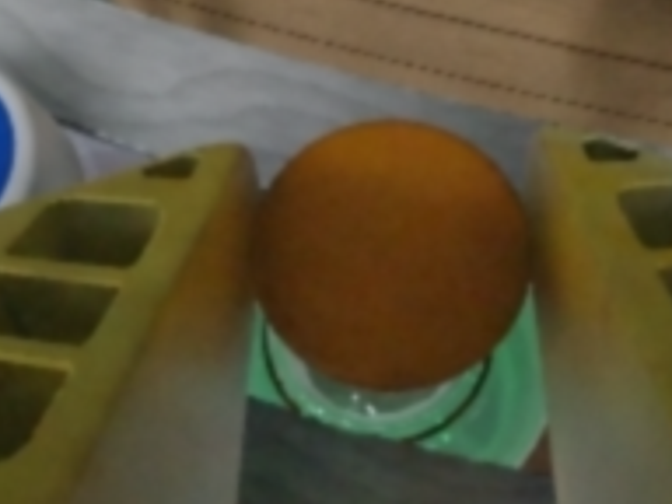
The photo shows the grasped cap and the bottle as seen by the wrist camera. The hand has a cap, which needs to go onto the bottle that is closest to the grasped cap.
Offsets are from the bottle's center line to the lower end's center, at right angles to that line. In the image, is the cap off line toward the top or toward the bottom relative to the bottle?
Toward the top
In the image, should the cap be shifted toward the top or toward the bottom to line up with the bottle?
Toward the bottom
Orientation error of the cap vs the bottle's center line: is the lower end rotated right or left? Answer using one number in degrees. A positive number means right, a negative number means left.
-1
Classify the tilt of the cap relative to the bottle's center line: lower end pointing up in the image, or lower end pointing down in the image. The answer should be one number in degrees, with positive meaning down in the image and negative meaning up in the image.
-4
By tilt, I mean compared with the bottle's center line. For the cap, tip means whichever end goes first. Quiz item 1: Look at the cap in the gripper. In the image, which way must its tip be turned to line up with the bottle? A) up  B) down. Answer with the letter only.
B
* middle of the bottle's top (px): (372, 325)
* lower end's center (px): (392, 266)
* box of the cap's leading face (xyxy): [261, 143, 522, 393]
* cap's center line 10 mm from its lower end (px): (391, 254)
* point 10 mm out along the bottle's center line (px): (368, 313)
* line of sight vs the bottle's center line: 8 degrees
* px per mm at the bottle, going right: 8.7
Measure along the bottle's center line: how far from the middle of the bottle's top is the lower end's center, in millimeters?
Can't tell exactly when looking along the axis: probably 0 to 6 mm. A side view would settle it.
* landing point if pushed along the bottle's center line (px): (392, 271)
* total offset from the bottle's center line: 7.0 mm
